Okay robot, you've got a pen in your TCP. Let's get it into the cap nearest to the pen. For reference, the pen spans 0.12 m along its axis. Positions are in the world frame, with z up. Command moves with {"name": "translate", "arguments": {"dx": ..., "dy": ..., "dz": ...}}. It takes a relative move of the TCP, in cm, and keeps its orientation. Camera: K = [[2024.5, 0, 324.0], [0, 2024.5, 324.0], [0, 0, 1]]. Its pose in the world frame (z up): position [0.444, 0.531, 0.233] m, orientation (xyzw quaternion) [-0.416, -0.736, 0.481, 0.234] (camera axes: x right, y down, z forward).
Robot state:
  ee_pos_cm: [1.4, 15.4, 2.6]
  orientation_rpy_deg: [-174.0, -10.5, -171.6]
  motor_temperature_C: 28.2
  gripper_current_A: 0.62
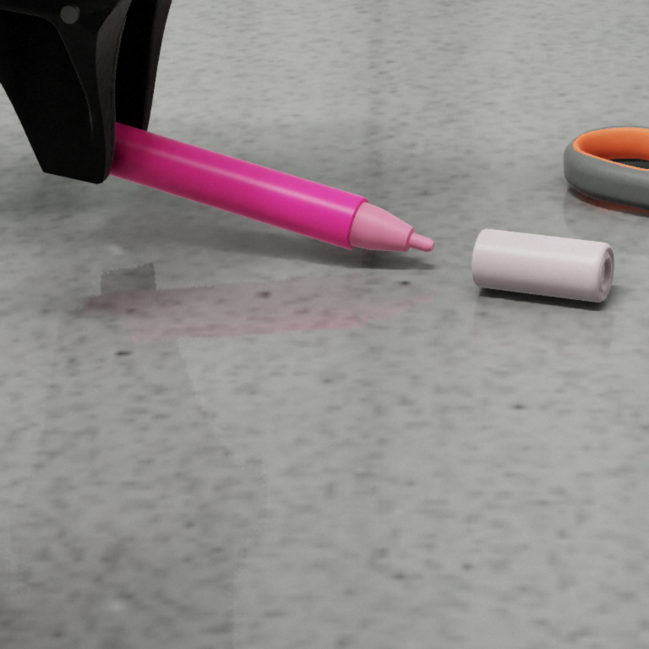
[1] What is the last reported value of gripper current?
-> 0.62 A
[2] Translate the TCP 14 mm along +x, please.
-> {"name": "translate", "arguments": {"dx": 1.4, "dy": 0.0, "dz": 0.0}}
